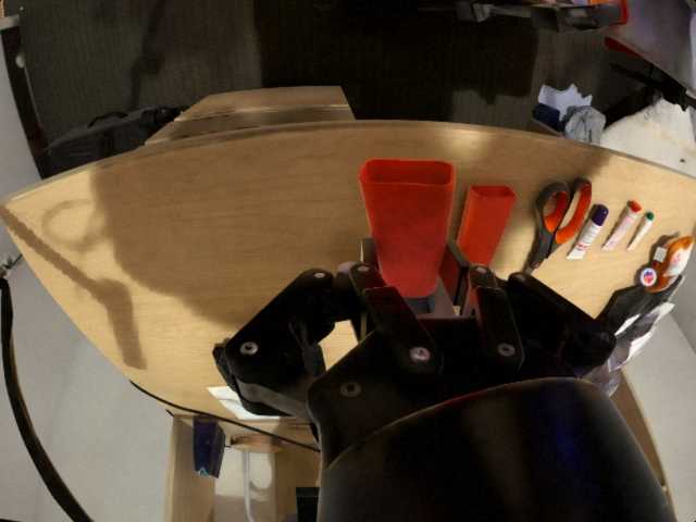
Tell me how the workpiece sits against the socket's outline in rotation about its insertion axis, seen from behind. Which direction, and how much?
Clockwise, 20 degrees
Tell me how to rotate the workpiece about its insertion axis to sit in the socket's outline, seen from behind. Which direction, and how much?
Counterclockwise, 20 degrees
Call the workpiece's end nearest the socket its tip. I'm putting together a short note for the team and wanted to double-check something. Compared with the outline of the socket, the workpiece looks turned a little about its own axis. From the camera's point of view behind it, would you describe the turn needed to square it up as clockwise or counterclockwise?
Counterclockwise
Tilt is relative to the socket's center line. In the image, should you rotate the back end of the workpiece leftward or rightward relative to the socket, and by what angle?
Rightward, 6°
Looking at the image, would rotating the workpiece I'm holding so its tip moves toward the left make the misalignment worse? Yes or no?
No
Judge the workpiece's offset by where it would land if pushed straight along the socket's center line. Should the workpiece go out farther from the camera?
No
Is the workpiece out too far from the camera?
Yes
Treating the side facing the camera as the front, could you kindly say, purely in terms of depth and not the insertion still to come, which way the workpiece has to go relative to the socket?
Toward the front
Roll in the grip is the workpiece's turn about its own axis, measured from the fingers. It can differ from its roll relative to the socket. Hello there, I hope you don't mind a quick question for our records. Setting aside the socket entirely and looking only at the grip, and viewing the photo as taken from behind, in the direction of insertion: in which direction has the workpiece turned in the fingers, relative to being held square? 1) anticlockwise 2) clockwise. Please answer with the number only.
2
